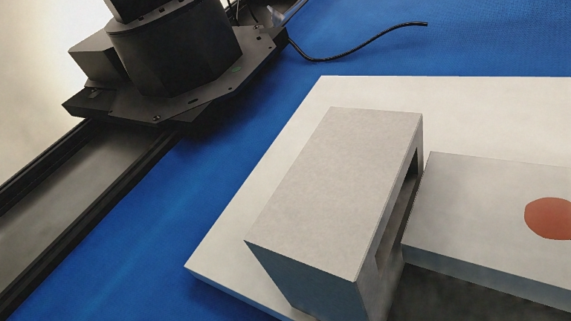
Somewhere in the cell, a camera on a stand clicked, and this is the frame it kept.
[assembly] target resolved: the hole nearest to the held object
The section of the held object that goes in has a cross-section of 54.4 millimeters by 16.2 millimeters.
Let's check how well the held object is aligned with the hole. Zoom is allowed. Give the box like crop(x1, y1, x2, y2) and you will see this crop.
crop(281, 31, 571, 321)
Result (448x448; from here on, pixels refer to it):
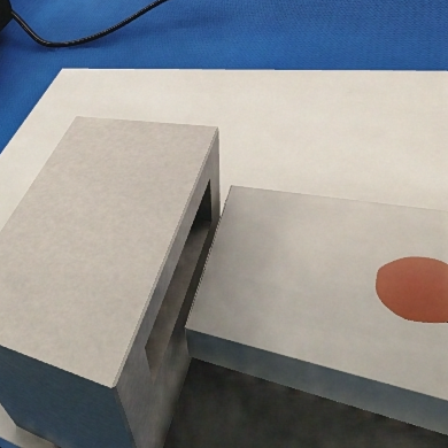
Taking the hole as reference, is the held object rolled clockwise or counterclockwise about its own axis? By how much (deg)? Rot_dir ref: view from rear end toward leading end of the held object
Counterclockwise, 1 degree
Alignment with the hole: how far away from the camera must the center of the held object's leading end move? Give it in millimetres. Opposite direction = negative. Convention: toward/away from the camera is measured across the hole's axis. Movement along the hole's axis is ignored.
-20.7
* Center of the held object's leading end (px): (210,265)
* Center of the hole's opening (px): (183,274)
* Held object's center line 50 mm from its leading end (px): (419,308)
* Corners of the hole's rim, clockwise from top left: (210,177), (211,221), (153,385), (144,347)
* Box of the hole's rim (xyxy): [144, 177, 211, 385]
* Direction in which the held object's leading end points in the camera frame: [-0.83, -0.14, 0.54]
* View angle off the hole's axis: 78 degrees
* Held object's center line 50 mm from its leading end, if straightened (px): (419,311)
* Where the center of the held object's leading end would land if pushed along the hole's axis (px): (200,263)
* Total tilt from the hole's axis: 1 degree
